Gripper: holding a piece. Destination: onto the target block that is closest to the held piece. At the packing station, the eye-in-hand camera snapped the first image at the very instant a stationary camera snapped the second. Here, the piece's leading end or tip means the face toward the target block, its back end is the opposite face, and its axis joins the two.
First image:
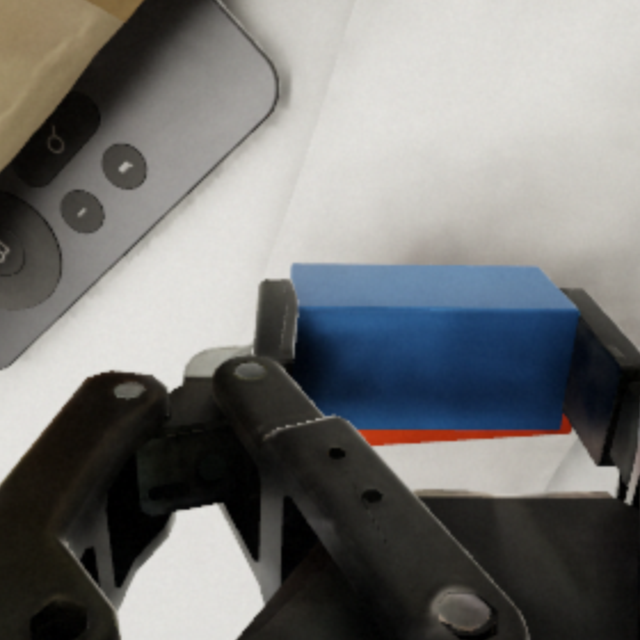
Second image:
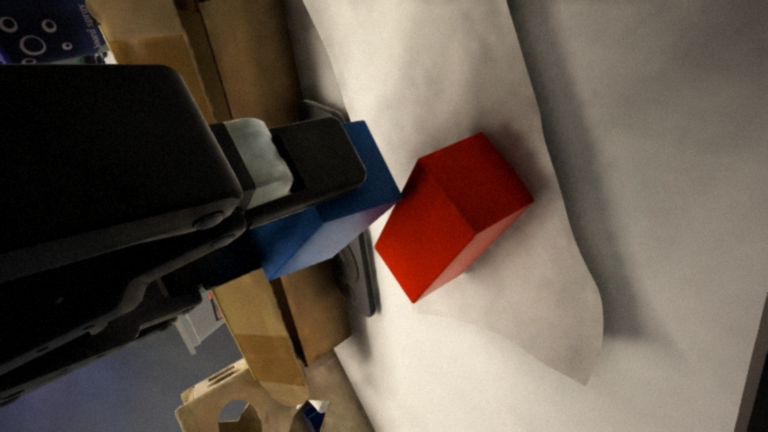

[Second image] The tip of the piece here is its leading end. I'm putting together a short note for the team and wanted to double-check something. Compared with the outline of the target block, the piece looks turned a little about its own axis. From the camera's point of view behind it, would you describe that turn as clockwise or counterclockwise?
Clockwise
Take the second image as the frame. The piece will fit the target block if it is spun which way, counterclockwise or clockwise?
counterclockwise
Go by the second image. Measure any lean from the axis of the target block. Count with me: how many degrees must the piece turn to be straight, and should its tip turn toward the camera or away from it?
8 degrees, toward the camera.
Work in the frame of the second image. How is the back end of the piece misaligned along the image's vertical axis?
Tilted up
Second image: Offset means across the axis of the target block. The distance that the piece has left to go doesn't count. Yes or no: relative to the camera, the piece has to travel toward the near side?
Yes
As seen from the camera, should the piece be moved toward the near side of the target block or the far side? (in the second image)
near
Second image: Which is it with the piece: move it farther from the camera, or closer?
Move it closer to the camera, 17.1 mm.
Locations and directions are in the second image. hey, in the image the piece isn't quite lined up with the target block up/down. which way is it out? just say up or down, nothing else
up
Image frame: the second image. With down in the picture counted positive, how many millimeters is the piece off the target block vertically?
-24.1 mm
